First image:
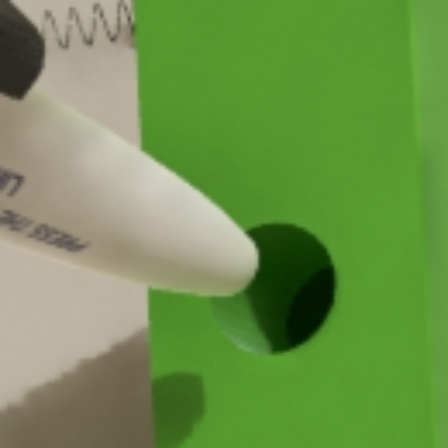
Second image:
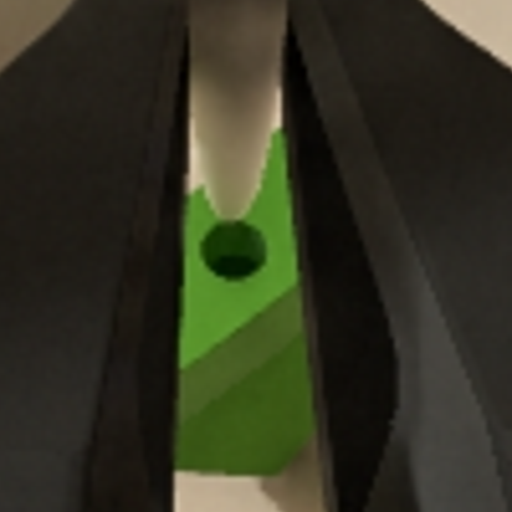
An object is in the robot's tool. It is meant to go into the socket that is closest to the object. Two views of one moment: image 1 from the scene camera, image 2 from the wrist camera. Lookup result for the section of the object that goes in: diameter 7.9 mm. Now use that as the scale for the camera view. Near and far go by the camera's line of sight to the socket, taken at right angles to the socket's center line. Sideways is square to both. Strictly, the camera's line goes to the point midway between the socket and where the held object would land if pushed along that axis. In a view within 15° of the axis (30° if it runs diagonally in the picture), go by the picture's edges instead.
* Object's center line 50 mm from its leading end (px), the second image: (234, 45)
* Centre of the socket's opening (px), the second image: (234, 249)
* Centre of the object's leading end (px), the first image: (229, 264)
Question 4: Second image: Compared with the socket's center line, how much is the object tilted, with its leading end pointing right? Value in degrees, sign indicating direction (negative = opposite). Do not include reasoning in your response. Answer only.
-0.9
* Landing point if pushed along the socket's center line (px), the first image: (294, 296)
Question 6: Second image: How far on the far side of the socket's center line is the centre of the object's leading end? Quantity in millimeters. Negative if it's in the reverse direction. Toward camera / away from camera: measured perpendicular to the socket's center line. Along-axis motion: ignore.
2
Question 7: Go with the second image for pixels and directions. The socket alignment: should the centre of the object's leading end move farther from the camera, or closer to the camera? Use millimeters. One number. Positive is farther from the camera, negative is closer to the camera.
-2
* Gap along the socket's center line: 13 mm
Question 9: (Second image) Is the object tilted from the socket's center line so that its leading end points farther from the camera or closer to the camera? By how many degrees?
Farther, 2.7 degrees
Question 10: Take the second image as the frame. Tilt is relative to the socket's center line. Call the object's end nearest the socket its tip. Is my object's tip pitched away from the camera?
Yes.
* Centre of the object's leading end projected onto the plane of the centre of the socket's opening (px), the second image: (230, 238)
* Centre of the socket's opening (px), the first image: (272, 288)
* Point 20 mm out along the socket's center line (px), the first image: (167, 237)
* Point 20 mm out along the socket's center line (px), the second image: (233, 200)
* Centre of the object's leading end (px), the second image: (230, 206)
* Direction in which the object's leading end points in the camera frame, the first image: [0.51, 0.10, 0.86]
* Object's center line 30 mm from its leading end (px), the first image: (26, 170)
